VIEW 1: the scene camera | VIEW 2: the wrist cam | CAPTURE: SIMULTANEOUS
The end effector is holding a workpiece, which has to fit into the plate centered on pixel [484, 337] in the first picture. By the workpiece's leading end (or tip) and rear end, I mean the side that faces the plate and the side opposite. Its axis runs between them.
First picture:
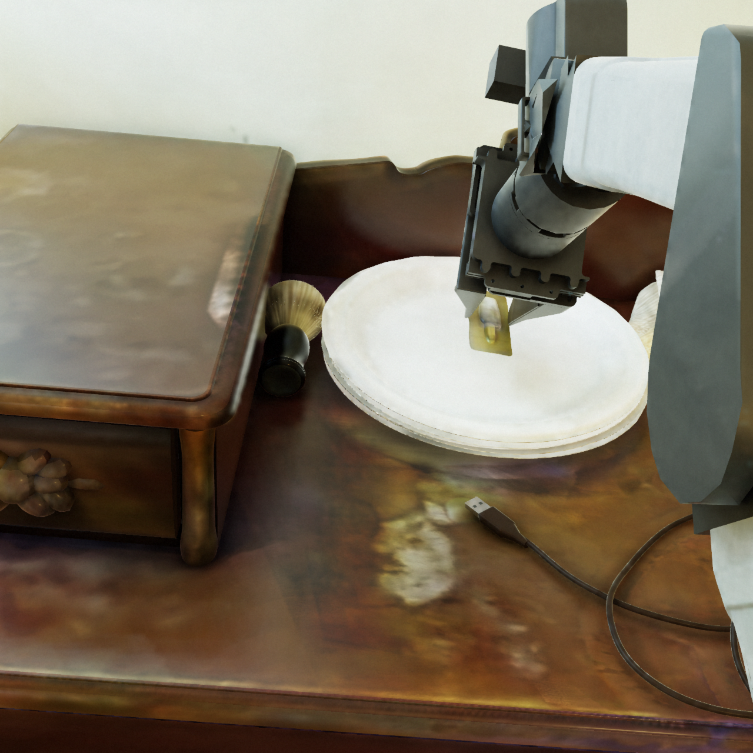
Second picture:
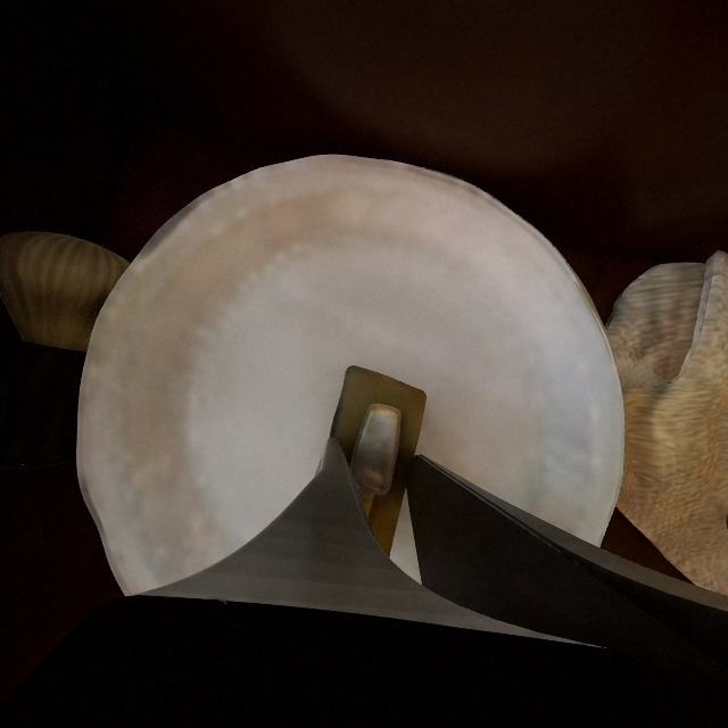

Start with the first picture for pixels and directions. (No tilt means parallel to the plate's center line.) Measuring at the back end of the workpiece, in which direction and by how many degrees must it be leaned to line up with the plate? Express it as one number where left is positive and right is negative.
+8°
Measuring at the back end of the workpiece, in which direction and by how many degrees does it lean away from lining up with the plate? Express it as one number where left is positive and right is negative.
-8°
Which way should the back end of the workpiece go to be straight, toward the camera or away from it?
Away from the camera, by 7°.
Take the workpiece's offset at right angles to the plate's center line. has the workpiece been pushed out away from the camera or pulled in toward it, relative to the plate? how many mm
pulled in toward the camera, 17.5 mm
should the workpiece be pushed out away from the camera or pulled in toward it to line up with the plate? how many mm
pushed out away from the camera, 17.5 mm
